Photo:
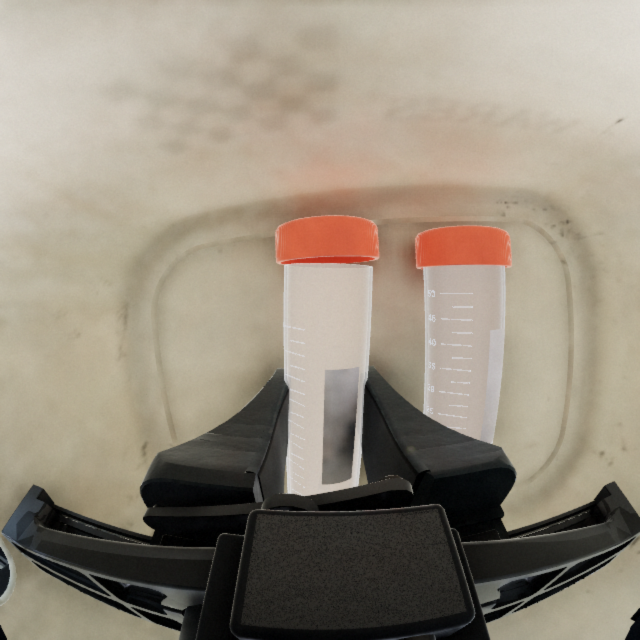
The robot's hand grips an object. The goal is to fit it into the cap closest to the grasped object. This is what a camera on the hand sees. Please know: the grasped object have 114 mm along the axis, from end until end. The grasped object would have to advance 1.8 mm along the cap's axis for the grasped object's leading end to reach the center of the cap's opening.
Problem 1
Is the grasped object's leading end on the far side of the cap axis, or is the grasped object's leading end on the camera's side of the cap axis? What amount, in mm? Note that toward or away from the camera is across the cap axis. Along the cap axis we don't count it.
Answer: Can't tell exactly from this view: probably between 7.0 mm to the camera's side and 11.0 mm to the far side. I'd look again from closer, or from another side.

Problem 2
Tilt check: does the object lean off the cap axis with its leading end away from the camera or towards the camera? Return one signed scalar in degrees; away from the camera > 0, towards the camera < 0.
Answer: -0.5

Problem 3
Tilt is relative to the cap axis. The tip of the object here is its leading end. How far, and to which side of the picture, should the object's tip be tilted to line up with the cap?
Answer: 3.9° to the left
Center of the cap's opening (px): [327, 260]
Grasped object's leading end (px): [328, 266]
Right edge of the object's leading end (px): [372, 267]
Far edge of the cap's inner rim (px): [328, 264]
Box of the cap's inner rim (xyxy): [280, 256, 375, 264]
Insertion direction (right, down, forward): [-0.05, -0.99, -0.10]
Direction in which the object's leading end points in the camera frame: [0.02, -0.99, -0.12]
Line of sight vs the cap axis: 85.4°
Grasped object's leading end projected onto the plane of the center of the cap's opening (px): [328, 260]
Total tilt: 3.9°
